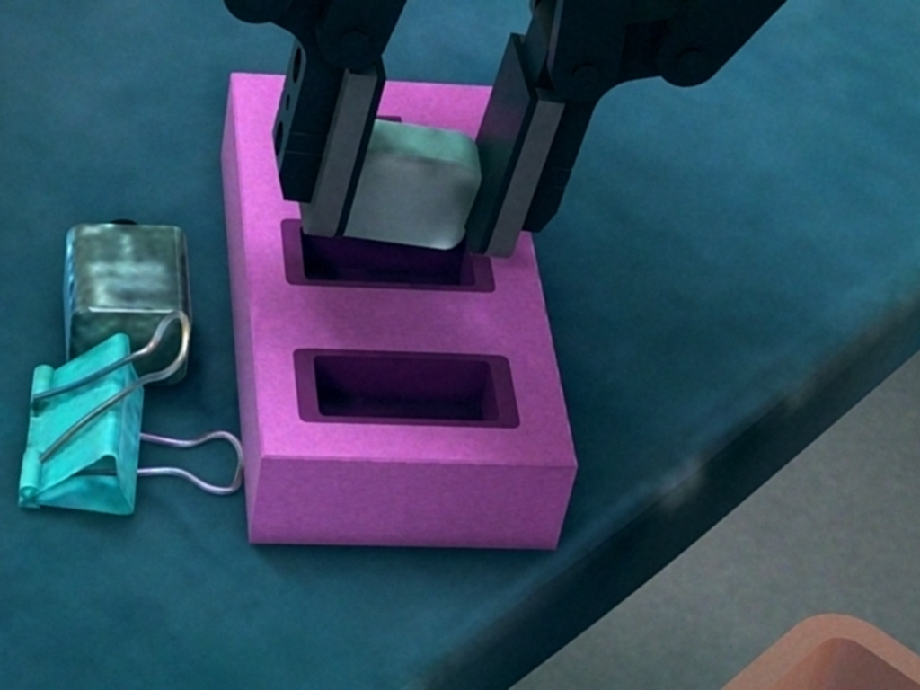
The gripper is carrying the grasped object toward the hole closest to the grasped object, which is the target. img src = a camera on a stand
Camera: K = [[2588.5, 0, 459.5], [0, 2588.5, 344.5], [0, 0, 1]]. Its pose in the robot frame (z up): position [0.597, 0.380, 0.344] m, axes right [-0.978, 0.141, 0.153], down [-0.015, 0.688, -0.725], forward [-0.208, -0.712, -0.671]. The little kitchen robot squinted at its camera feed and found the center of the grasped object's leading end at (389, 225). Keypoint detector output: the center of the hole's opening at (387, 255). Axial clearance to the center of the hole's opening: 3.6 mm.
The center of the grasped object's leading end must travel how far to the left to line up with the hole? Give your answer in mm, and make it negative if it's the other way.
-0.6

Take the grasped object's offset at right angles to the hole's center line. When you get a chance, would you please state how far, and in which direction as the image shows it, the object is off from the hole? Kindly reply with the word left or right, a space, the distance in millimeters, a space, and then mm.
left 0.6 mm

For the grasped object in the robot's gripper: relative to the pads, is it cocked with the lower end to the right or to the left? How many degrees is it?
1° right

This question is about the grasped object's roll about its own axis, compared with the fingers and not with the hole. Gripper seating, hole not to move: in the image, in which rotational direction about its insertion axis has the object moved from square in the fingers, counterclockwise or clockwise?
Clockwise

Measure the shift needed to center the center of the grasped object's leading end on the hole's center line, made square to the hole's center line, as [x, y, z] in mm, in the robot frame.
[0.5, 4.4, 0.0]

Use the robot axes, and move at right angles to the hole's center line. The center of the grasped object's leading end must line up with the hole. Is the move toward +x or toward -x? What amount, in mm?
0.5 mm +x

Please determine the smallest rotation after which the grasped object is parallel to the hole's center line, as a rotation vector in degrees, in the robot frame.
[0, 6, 0]

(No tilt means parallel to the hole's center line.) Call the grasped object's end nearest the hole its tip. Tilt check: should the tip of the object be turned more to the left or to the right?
right

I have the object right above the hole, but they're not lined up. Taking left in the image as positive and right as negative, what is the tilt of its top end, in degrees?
-5°

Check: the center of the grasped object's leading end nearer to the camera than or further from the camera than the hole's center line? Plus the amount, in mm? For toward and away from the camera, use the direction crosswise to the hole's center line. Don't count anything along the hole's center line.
4.4 mm further

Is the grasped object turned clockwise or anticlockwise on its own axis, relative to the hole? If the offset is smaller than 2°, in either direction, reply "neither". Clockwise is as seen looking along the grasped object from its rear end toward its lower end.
neither

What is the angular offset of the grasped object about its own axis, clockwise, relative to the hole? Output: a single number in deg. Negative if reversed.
1

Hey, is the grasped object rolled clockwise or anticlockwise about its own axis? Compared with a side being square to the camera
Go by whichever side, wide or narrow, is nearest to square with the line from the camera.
Anticlockwise
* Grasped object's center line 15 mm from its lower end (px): (408, 165)
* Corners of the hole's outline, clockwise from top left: (299, 224), (467, 231), (476, 286), (305, 279)
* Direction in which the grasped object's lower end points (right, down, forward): [-0.25, 0.72, 0.65]
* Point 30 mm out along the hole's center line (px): (409, 132)
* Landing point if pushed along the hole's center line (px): (387, 240)
